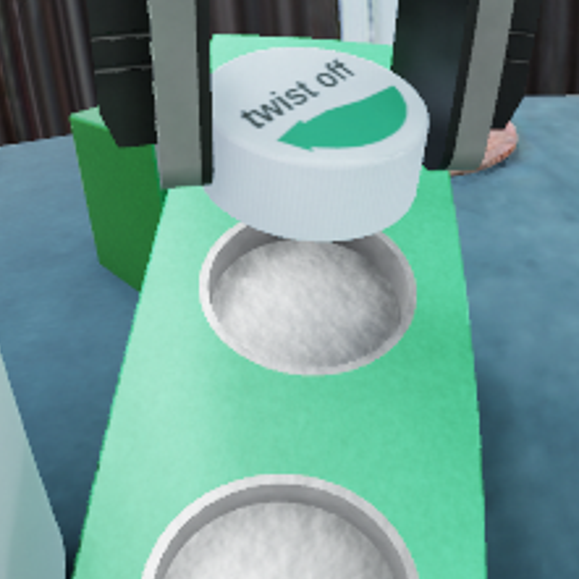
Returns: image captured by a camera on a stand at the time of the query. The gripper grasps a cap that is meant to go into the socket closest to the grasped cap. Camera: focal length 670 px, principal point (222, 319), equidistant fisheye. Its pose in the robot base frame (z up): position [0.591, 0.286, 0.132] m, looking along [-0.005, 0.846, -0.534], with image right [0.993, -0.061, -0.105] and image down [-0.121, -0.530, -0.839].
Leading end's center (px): (307, 167)
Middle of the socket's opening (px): (308, 282)
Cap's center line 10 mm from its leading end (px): (314, 110)
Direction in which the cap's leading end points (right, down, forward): [-0.02, 0.65, 0.76]
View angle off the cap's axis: 54 deg
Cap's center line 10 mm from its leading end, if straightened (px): (310, 112)
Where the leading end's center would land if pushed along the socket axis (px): (301, 266)
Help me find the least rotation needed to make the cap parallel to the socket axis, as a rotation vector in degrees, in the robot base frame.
[3, -3, -1]
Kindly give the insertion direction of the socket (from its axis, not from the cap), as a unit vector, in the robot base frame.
[-0.03, 0.36, -0.93]
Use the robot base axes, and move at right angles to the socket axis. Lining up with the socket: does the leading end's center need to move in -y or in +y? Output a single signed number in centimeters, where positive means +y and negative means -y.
-0.33
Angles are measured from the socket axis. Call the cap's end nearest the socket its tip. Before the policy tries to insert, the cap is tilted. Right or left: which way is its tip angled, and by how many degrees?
Left, 3 degrees
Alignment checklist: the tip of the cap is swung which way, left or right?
left
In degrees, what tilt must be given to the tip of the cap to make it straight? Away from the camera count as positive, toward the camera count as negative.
+4°
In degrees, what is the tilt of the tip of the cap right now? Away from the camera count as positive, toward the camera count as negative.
-4°
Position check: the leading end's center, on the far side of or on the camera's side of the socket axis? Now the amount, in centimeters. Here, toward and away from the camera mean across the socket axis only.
Far side, 0.33 cm
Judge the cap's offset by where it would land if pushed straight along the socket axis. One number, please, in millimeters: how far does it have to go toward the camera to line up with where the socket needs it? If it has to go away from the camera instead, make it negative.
+3.3 mm
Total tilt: 5 deg
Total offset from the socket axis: 0.36 cm
